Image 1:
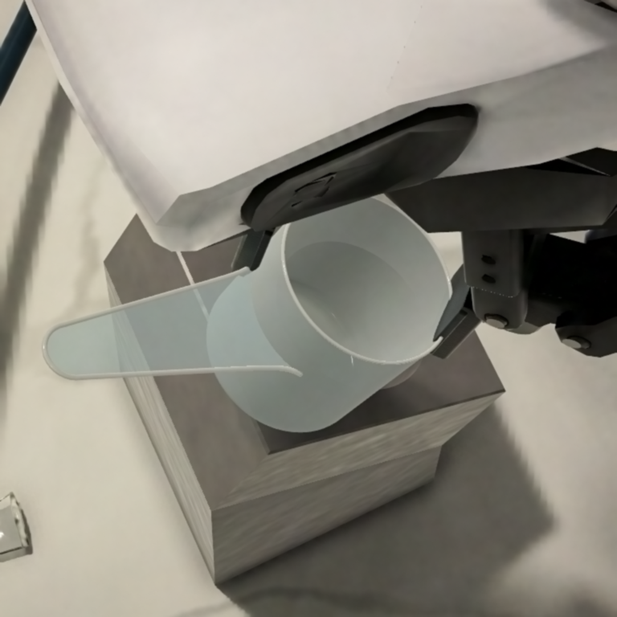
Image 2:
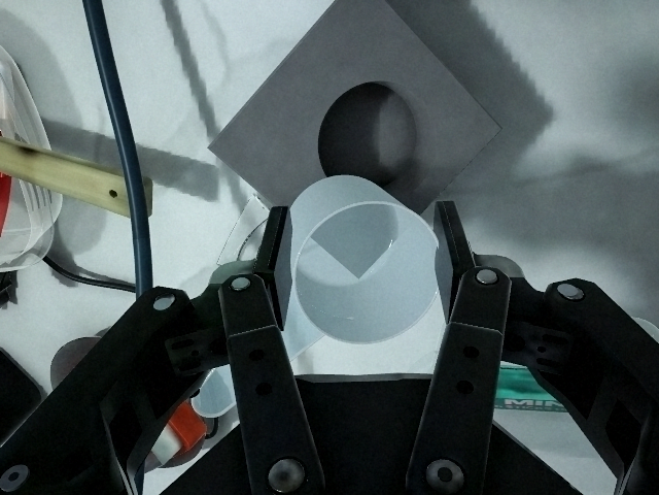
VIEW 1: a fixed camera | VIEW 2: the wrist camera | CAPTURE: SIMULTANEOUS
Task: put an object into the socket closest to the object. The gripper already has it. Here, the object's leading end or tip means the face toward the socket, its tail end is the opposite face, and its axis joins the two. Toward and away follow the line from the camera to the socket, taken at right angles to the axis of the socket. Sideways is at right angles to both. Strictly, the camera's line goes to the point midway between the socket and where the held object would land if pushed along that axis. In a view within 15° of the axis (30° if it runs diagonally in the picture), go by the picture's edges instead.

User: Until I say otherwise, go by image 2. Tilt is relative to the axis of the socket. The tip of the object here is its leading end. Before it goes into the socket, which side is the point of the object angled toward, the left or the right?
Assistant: It's angled toward the left.

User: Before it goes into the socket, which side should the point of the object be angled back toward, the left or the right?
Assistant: It should be angled back toward the right.

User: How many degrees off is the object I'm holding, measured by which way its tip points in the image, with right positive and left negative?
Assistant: -2°

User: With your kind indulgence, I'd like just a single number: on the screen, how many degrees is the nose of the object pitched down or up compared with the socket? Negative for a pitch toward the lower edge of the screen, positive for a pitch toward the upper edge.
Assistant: +2°

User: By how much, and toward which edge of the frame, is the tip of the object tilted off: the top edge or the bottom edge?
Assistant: 2° toward the top edge

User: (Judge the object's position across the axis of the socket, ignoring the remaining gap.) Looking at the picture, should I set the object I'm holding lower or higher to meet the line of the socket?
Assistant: higher

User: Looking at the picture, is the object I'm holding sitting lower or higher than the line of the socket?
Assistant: lower

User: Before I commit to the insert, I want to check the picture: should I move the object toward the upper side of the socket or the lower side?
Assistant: Move it toward the upper side in the picture.

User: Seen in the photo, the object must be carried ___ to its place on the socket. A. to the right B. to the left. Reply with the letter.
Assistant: A

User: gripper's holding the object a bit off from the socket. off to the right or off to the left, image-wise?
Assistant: to the left

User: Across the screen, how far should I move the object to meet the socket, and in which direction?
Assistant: 15.7 mm to the right
